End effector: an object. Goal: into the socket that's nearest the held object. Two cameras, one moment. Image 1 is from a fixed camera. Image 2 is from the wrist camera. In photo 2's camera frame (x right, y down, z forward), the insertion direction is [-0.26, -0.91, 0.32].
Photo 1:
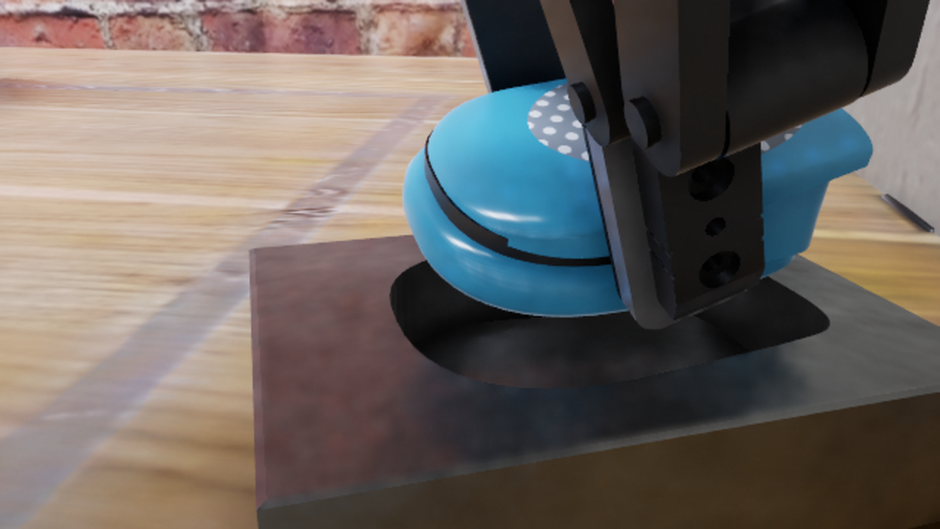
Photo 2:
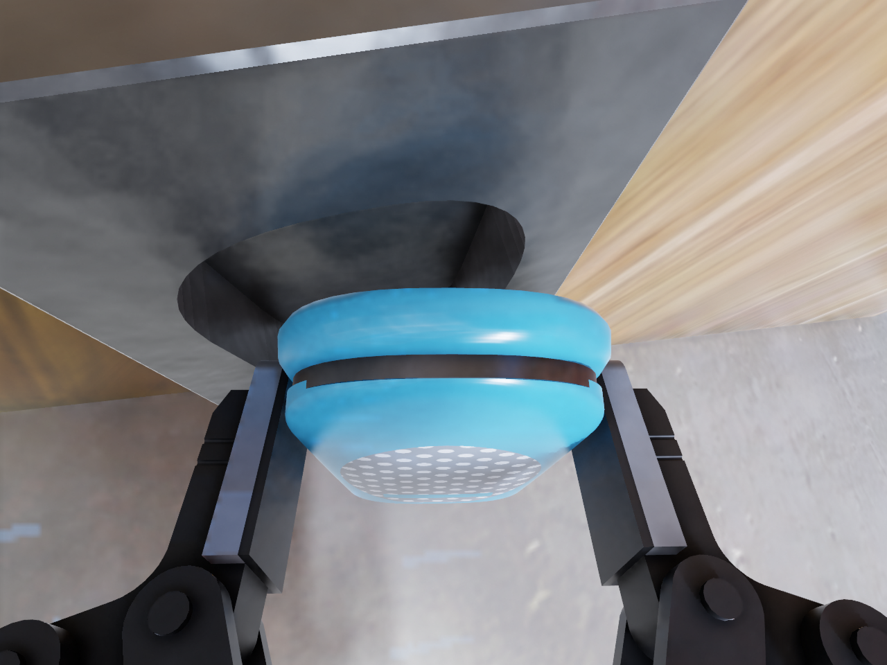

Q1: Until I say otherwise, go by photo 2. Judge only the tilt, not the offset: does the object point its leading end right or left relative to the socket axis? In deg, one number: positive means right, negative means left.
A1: 14.2
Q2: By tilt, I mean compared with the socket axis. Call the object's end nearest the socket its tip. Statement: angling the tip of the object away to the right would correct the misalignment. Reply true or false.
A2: false
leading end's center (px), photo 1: [591, 224]
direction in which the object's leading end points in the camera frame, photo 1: [-0.09, 0.82, 0.57]
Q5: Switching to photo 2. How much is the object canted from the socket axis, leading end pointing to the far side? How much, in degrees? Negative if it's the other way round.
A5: -0.4
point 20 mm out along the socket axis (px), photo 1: [602, 193]
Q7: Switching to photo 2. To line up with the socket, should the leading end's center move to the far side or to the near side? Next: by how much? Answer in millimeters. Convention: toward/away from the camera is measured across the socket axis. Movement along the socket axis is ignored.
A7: near side, 5.1 mm
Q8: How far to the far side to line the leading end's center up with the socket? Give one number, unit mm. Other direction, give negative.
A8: -5.1
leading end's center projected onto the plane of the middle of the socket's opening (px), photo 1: [588, 270]
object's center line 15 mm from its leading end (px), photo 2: [441, 427]
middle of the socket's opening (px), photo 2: [371, 318]
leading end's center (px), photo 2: [440, 355]
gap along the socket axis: 9.9 mm
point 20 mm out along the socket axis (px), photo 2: [393, 412]
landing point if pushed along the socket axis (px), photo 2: [428, 313]
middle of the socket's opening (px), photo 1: [594, 296]
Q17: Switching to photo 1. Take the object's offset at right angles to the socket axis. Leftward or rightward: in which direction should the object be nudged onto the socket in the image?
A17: Rightward
